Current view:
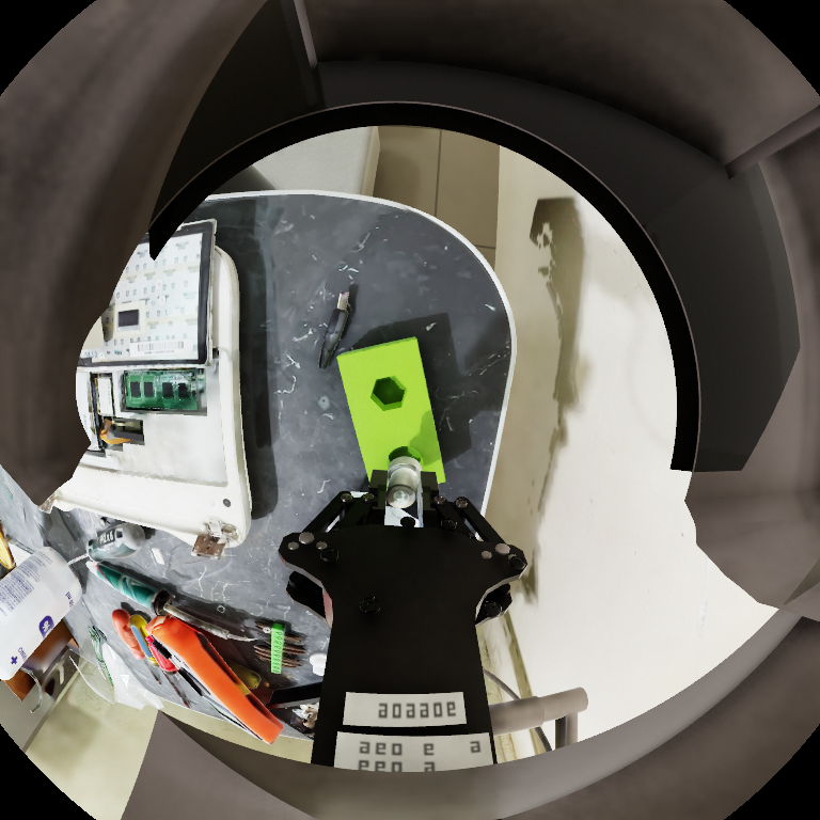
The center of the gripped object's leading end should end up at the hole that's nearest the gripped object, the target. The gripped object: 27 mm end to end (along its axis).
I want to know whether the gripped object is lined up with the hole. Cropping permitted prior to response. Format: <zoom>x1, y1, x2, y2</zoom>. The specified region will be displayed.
<zoom>330, 410, 440, 520</zoom>
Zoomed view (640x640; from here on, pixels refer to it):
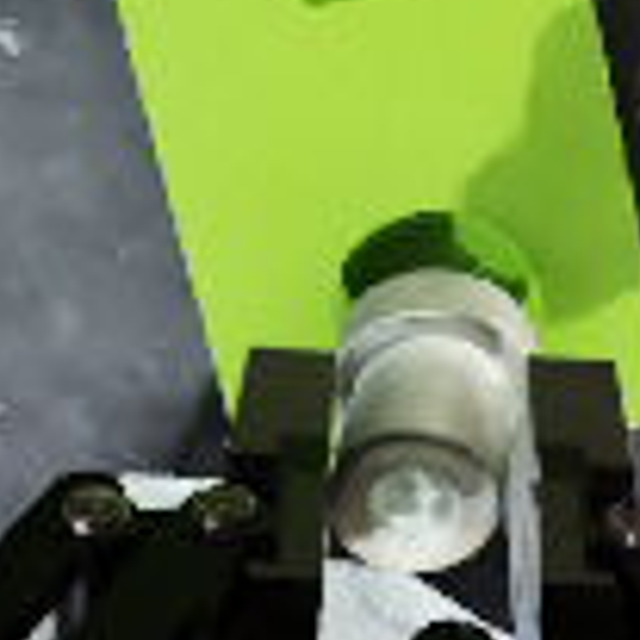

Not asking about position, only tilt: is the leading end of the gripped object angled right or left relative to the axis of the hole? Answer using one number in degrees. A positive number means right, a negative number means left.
0.8

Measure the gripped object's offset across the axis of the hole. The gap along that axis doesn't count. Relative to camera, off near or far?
Near

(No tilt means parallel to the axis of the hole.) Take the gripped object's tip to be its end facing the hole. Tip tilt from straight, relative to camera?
10.2° toward the camera.

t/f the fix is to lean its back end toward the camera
true

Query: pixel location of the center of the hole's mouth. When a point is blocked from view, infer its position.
(438, 312)

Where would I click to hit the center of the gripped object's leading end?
(436, 354)

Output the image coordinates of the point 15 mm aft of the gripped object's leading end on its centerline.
(436, 444)

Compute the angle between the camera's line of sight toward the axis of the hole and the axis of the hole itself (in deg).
22.9

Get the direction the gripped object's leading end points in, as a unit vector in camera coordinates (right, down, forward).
[-0.01, -0.41, 0.91]

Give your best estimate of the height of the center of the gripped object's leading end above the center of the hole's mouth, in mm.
15

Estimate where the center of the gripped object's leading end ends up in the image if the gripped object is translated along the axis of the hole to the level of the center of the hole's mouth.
(435, 298)

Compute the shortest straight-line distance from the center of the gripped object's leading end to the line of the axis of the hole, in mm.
2
